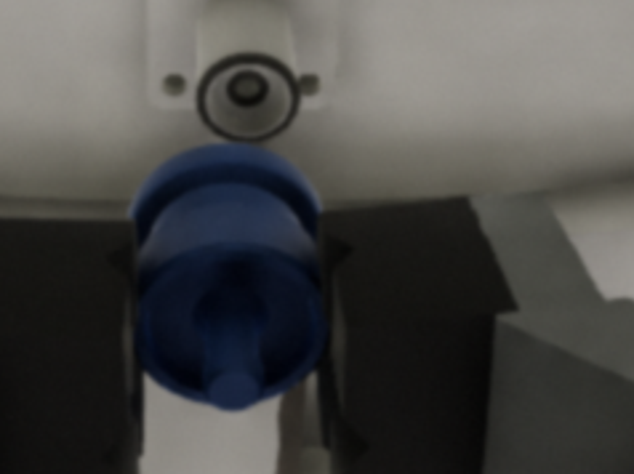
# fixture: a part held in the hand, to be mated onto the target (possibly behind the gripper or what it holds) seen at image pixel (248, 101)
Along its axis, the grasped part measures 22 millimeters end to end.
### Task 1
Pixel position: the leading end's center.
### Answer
[225, 224]
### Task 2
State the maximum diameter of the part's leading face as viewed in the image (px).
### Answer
196
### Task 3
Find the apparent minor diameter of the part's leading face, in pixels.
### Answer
163
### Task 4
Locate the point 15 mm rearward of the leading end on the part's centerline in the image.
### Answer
[230, 329]
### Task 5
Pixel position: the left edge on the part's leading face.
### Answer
[127, 229]
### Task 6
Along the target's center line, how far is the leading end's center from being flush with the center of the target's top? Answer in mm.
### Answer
10.3 mm
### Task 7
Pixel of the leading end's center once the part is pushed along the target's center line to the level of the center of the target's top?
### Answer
[223, 158]
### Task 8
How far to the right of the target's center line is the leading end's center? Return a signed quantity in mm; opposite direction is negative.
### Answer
-2.2
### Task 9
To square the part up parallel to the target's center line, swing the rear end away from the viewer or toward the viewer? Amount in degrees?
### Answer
4 degrees away
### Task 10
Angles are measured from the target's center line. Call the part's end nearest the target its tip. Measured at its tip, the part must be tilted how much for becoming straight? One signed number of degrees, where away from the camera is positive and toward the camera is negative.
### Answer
-4°
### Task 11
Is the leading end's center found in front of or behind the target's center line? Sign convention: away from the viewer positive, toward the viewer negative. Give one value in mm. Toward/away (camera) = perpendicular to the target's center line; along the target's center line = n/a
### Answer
+5.3
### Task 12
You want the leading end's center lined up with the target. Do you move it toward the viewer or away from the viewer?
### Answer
toward
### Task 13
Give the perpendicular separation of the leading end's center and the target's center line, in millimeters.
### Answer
5.8
